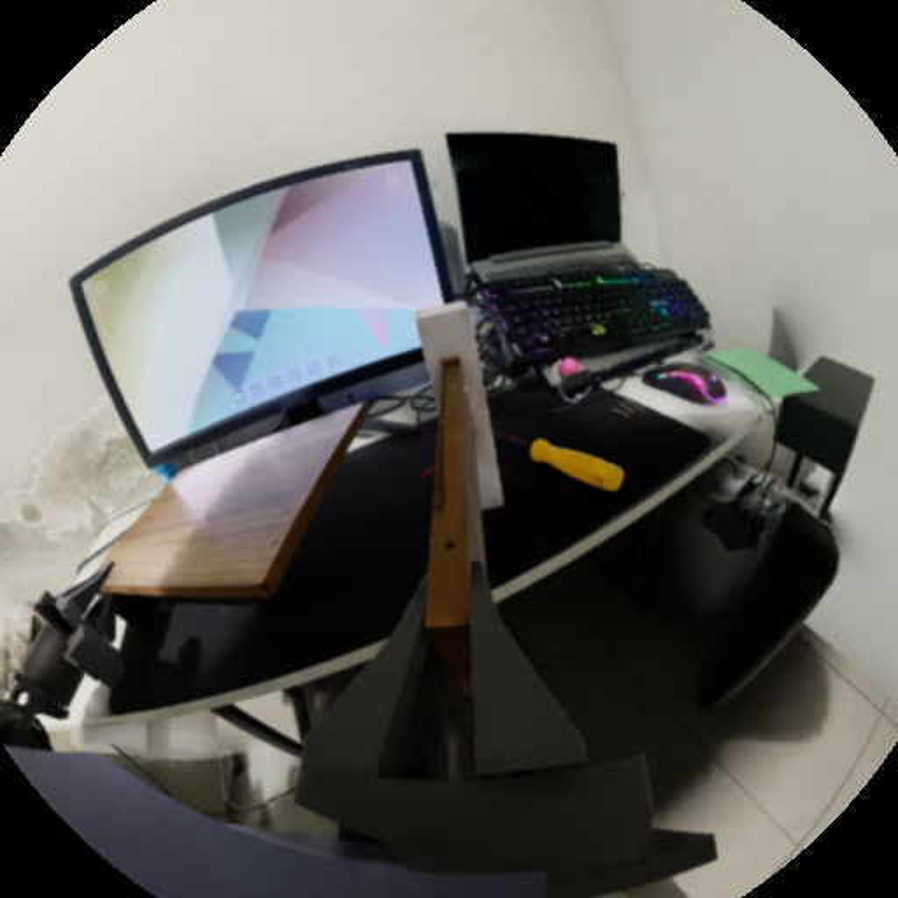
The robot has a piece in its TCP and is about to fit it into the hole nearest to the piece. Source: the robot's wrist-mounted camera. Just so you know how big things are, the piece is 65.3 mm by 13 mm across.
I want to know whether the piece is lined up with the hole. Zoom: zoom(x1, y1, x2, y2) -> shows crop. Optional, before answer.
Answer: zoom(260, 230, 750, 720)
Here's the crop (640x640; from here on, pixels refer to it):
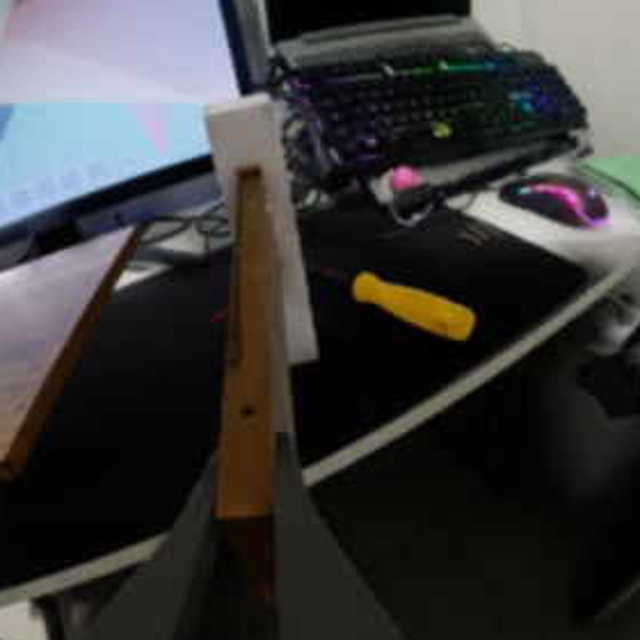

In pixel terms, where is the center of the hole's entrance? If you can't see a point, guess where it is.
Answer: [259, 221]

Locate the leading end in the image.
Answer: [260, 226]

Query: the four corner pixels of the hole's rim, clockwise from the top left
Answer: [235, 173], [260, 168], [280, 266], [258, 270]

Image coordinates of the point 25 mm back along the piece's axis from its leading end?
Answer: [261, 246]

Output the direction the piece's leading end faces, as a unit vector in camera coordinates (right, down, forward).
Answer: [0.01, -0.54, 0.84]

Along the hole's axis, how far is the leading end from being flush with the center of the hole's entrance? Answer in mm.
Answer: Unclear from this far: probably 0 to 25 mm. A closer look would help.

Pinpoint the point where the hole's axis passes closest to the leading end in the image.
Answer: [260, 226]

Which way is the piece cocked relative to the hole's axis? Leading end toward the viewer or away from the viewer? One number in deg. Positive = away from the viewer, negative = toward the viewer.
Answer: -1

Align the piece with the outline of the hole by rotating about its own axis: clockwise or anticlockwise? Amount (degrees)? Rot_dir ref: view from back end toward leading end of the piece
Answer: 0 degrees

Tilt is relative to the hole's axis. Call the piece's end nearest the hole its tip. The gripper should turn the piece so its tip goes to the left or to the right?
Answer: So the tip goes to the left.

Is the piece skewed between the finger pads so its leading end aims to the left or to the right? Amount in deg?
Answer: 0 degrees
